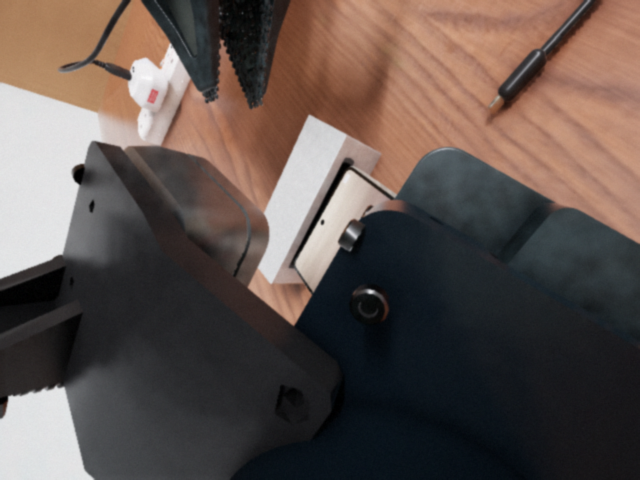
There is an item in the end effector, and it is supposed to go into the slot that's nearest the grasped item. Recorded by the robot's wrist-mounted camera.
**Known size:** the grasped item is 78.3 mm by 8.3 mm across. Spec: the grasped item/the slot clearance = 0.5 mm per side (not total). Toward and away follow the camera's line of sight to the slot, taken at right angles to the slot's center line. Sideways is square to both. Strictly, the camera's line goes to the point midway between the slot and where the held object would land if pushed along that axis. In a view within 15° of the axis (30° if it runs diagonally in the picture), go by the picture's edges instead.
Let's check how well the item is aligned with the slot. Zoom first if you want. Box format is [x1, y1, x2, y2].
[240, 110, 430, 300]
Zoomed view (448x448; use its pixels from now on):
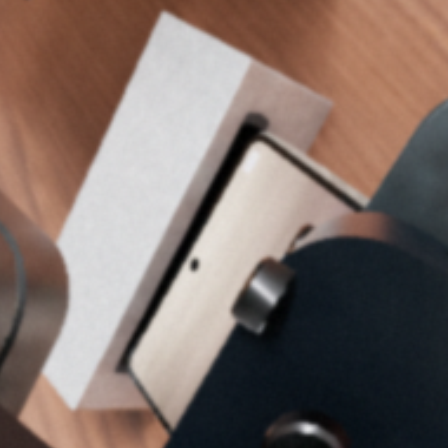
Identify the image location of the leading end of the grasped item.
[194, 255]
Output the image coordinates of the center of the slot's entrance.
[188, 251]
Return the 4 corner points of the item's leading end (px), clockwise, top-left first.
[251, 131], [273, 141], [146, 362], [123, 358]
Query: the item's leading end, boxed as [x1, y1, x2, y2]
[123, 131, 273, 362]
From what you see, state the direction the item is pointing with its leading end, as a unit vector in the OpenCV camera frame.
[-0.47, -0.56, 0.69]
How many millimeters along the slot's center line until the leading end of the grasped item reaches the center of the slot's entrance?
7 mm
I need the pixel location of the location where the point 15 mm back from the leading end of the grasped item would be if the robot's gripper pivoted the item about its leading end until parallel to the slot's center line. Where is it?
[228, 283]
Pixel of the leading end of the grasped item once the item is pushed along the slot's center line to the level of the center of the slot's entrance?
[180, 243]
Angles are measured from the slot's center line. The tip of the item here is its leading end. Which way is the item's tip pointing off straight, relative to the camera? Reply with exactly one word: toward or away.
away
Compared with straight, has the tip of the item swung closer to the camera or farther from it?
farther
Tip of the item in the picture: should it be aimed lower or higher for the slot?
lower
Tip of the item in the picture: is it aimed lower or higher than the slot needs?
higher
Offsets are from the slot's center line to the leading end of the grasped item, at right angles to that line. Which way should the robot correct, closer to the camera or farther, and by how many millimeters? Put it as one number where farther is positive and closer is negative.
+5 mm
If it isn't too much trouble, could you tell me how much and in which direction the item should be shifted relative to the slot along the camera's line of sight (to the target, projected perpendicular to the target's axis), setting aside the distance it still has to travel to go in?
5 mm away from the camera
